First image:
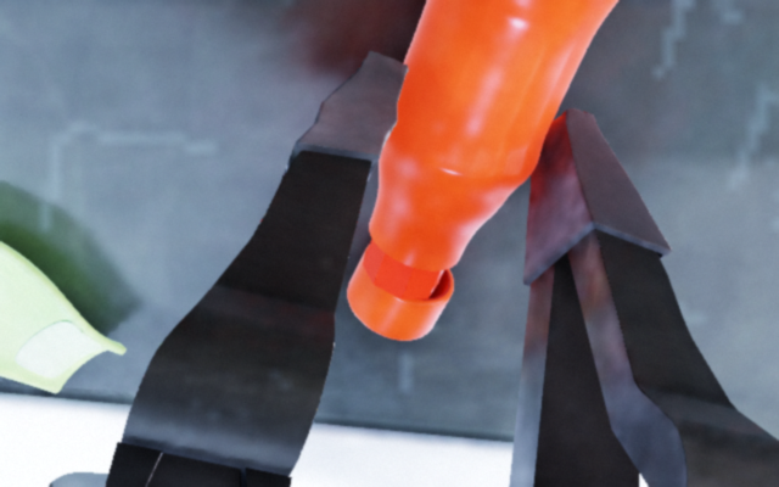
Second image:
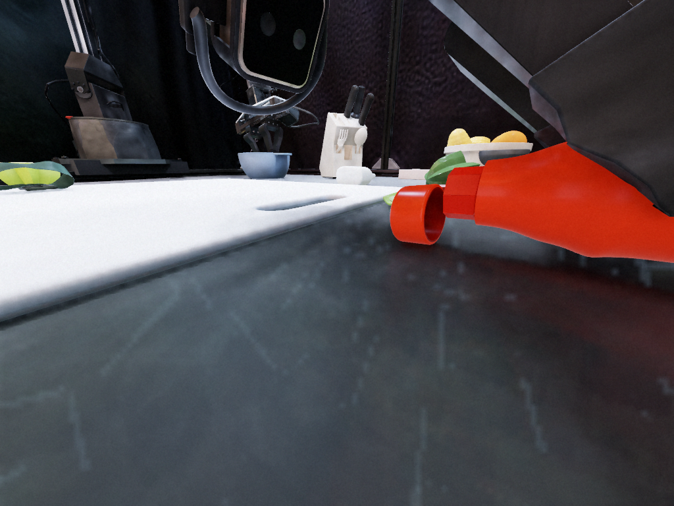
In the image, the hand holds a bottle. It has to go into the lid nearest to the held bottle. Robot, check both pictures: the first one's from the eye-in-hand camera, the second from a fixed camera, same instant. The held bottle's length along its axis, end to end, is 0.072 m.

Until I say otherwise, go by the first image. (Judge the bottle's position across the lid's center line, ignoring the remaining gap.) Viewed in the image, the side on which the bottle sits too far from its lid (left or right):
Left
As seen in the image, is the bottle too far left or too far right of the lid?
Too far left
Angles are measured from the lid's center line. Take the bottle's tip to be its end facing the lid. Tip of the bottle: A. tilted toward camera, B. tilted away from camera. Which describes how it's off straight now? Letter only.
A
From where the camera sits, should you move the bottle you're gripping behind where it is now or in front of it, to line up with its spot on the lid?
Behind
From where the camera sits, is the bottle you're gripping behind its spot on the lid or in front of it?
In front
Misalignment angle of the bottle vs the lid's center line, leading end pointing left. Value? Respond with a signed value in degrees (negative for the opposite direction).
-4
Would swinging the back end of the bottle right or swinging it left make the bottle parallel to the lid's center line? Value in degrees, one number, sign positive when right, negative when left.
4
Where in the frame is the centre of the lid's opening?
(410, 268)
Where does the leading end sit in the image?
(400, 274)
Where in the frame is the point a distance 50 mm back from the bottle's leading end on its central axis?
(494, 52)
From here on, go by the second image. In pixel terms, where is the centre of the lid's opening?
(435, 215)
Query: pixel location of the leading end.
(450, 193)
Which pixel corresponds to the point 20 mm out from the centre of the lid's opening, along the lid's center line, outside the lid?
(510, 217)
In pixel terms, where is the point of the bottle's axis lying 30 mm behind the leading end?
(586, 194)
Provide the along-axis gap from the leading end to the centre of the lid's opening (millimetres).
3.0 mm
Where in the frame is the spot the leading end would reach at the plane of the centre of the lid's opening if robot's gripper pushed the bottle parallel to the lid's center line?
(441, 193)
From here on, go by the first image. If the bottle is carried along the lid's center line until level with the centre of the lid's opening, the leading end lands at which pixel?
(394, 284)
